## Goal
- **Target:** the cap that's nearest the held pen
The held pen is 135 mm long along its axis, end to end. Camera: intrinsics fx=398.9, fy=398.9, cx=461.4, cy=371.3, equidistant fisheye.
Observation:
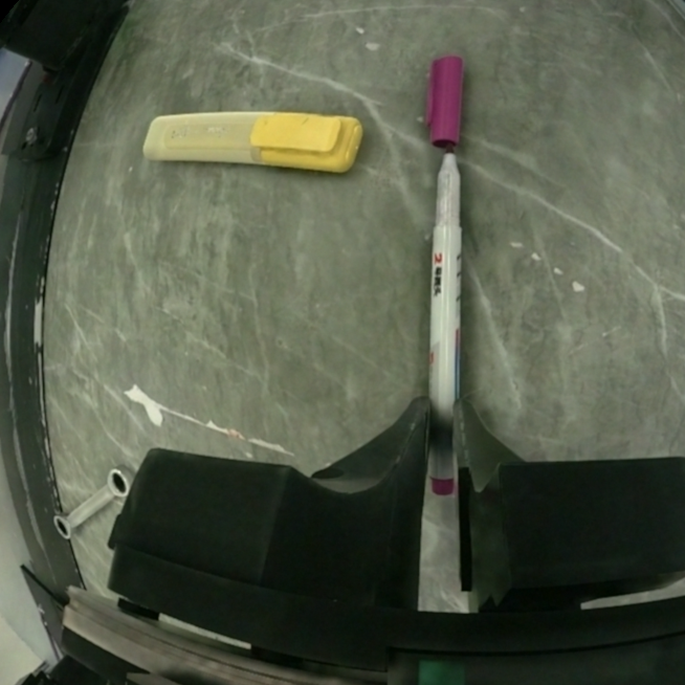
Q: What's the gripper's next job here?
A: Swing the held pen's rear end 4 degrees further from the camera, pivoting on its leading end. Move the held pen 0.22 cm to the left and 0.45 cm further from the camera. Then push it straight in.
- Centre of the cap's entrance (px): (444, 143)
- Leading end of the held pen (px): (450, 143)
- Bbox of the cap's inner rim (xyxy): [432, 139, 455, 148]
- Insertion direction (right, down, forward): [0.04, -0.98, -0.18]
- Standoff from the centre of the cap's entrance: 0.14 cm
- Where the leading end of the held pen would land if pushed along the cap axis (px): (450, 140)
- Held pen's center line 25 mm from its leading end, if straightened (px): (447, 203)
